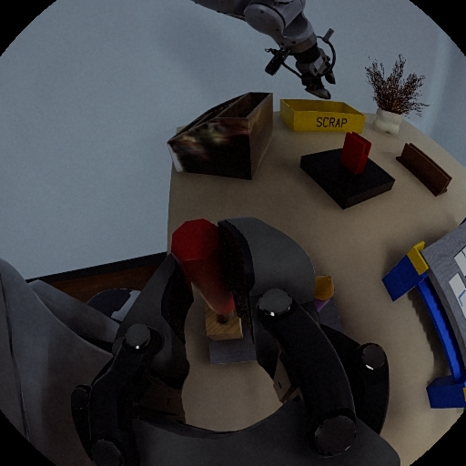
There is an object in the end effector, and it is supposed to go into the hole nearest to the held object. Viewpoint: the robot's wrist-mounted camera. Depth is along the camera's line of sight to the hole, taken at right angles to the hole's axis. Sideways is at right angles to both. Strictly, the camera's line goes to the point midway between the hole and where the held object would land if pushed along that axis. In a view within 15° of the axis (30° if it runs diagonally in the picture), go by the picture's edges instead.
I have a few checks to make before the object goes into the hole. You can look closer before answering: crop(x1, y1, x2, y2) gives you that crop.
crop(170, 280, 270, 380)
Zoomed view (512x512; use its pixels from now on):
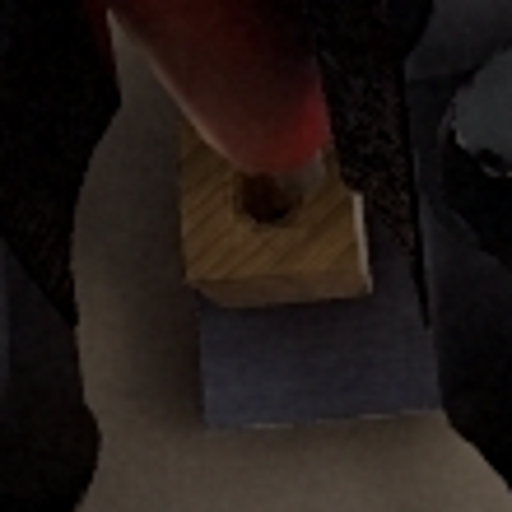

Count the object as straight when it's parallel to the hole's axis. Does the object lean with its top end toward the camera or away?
toward

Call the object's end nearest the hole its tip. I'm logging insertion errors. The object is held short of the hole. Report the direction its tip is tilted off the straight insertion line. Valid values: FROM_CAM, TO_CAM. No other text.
FROM_CAM

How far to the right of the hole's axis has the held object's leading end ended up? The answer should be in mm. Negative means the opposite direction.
7.0
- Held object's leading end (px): (300, 172)
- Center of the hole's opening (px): (265, 192)
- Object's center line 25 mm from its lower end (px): (283, 137)
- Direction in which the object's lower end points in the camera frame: [0.08, 0.58, 0.81]
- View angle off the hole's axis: 16 degrees

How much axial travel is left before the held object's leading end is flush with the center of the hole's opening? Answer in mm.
Can't tell exactly at this size: roughly 0 to 16 mm. A closer look would settle it.
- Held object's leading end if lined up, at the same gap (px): (263, 189)
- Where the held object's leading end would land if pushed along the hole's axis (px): (301, 174)
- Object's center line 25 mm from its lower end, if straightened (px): (280, 129)
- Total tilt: 3 degrees
